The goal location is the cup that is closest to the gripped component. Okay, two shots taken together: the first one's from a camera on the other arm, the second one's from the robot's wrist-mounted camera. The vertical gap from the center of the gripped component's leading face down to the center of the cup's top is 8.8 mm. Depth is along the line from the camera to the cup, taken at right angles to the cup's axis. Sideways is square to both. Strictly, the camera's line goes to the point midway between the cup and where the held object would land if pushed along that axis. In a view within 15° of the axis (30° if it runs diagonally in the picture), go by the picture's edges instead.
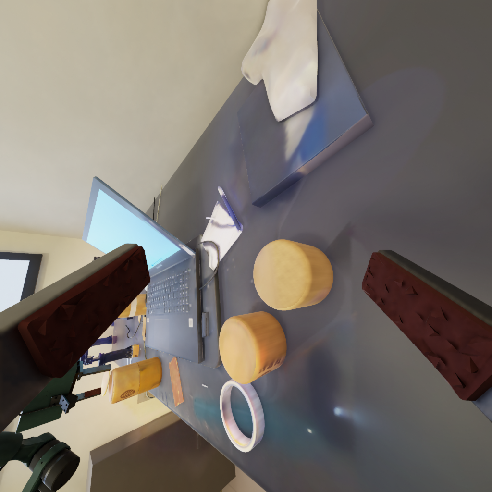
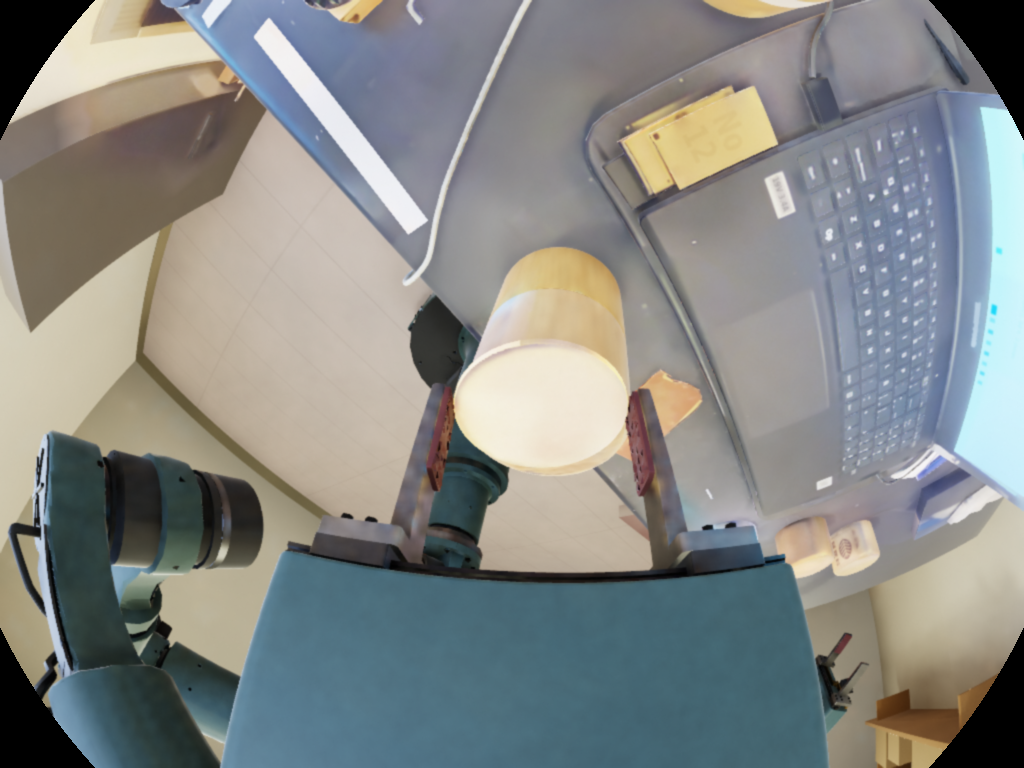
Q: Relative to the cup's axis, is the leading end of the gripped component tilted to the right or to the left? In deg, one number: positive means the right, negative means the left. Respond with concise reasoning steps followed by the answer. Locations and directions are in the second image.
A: Leading end at (540, 410)
10 mm back along its center line: (540, 427)
If it were straight, that would be at (538, 428)
The difference has a component of 2.8 px to the right
At about 2.5 px/mm, that's 2.8 / 2.5 = 1.1 mm
Its tail end leans asin(1.1 / 10) = 6° that way, so its leading end points to the left
So: -6
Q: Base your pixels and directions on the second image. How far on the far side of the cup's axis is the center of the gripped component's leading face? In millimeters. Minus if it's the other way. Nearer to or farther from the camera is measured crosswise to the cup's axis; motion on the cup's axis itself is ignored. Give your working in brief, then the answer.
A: The second image: leading end at (540, 410), cup at (542, 433)
The first image: leading end at (106, 380), cup at (110, 386)
Let g be the gap along the axis, d the offset away from the second image's camera, and s the offset to the right in the second image
s ≈ -2.2 mm
In the second image it looks -9.5 mm out along the axis: 0.76 g + 0.65 d + 0.01 s = -9.5
In the first image it looks 11.1 mm out along the axis: 0.99 g - 0.09 d - 0.12 s = 11.1
Solving: g = 8.7 mm, d = -24.7 mm
So: -24.7
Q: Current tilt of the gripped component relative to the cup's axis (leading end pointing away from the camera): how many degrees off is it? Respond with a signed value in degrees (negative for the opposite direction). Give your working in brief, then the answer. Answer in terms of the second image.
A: If it were straight, the gripped component would be seen about 46° from end-on
It's seen about 45° from end-on
Its tail end leans 46 - 45 = 1° nearer to the camera, so its leading end points further from the camera
So: 1
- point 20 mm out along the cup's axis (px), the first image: (101, 389)
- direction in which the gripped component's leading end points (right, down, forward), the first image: [0.71, 0.23, 0.67]
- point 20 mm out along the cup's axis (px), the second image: (537, 466)
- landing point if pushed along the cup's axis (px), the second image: (543, 395)
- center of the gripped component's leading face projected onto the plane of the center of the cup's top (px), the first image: (109, 379)
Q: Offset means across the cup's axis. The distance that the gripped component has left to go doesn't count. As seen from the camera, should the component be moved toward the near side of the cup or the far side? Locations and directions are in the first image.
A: near
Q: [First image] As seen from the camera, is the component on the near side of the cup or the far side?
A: far
